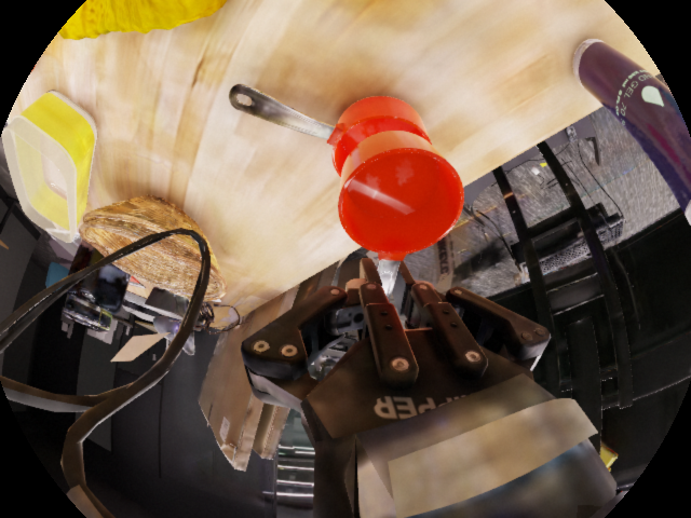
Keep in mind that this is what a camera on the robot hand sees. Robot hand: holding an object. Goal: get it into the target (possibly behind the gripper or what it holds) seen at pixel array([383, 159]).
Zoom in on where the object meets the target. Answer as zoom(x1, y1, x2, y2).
zoom(270, 20, 510, 260)
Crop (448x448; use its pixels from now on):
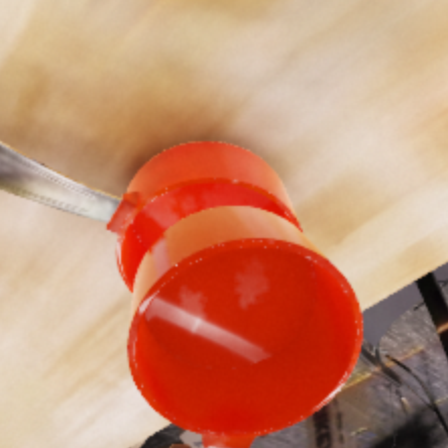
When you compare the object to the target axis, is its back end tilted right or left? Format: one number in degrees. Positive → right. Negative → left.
6
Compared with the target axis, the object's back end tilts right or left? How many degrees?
6 degrees right
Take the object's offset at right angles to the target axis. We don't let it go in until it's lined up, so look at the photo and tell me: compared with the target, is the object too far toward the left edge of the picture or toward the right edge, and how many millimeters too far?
Toward the right edge, 5.0 mm
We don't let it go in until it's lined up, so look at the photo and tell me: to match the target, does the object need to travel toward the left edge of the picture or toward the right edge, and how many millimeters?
Toward the left edge, 5.0 mm
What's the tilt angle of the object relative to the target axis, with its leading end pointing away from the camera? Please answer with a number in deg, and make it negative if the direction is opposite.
15
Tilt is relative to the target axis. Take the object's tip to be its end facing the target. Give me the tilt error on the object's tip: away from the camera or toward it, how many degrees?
Away from the camera, 15°
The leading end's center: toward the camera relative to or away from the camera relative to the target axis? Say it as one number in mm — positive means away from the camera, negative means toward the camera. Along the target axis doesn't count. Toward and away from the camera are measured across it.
-13.6
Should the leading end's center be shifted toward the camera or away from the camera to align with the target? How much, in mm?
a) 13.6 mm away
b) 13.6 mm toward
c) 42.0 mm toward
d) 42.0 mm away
a
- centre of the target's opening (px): (211, 260)
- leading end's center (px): (229, 294)
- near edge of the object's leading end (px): (217, 205)
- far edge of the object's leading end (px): (238, 369)
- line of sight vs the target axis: 39 degrees
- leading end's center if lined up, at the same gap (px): (217, 325)
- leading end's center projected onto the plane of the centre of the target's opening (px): (221, 230)
